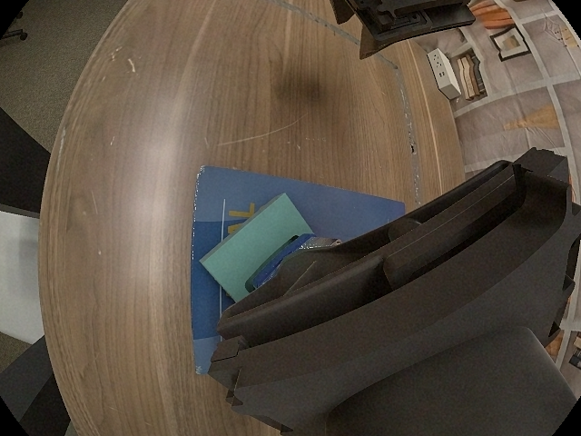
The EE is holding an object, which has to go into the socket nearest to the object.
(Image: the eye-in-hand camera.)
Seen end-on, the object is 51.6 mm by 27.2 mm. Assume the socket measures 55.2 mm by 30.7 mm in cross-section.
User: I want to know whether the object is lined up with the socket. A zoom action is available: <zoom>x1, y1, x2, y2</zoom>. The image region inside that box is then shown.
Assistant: <zoom>200, 180, 360, 340</zoom>
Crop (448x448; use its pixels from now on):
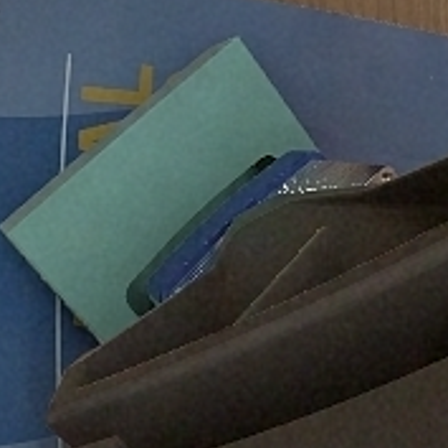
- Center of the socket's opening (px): (230, 259)
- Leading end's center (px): (246, 248)
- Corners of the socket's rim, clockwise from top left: (114, 290), (268, 144), (330, 229), (192, 375)
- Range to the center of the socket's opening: 16.9 cm
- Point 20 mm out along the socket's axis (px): (269, 269)
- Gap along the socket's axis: 8.9 mm
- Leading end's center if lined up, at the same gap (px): (247, 263)
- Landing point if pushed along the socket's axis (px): (230, 245)

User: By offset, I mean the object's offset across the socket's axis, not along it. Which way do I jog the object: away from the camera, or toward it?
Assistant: away

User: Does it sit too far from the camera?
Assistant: No.

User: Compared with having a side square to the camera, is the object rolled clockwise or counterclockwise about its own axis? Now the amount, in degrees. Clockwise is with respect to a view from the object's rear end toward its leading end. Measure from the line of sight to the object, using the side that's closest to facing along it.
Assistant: 29° clockwise

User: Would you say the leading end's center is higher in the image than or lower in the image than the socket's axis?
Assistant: Higher
